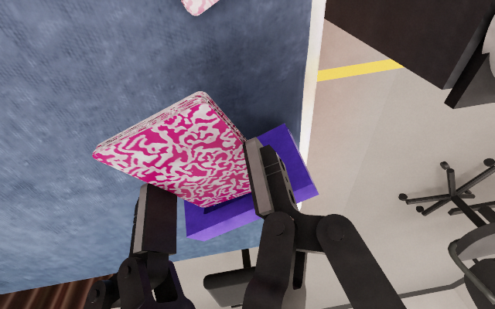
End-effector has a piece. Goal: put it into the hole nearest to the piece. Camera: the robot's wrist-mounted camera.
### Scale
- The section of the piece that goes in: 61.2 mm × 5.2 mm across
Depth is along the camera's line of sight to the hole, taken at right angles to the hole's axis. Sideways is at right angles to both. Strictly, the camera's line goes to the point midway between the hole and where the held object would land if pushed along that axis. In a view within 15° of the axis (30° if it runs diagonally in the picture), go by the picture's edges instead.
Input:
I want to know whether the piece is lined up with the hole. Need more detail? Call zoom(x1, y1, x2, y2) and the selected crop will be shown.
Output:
zoom(100, 39, 370, 309)
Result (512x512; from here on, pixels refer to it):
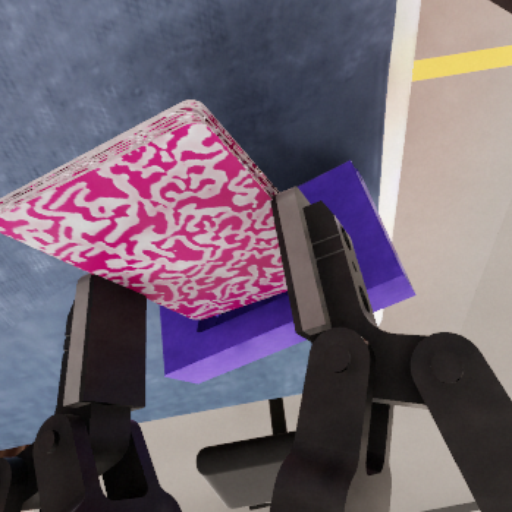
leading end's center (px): (266,292)
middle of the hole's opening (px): (266,292)
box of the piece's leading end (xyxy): [204, 261, 337, 321]
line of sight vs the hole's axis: 33°
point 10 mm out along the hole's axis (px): (253,283)
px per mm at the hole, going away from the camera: 2.2
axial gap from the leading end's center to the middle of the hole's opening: 3.9 mm
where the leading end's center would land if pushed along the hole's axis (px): (271,295)
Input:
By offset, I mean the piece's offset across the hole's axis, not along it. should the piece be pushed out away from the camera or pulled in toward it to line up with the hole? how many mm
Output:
pushed out away from the camera, 2.9 mm
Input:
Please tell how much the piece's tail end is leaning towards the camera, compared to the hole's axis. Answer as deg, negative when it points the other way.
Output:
+1
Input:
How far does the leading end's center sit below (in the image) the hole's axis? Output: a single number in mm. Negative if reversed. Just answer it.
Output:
+0.1
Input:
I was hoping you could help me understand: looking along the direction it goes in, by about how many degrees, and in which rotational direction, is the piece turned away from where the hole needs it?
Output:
4° clockwise
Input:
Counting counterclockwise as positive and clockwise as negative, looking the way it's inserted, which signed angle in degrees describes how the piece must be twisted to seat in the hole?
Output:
4°
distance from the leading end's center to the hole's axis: 2.9 mm
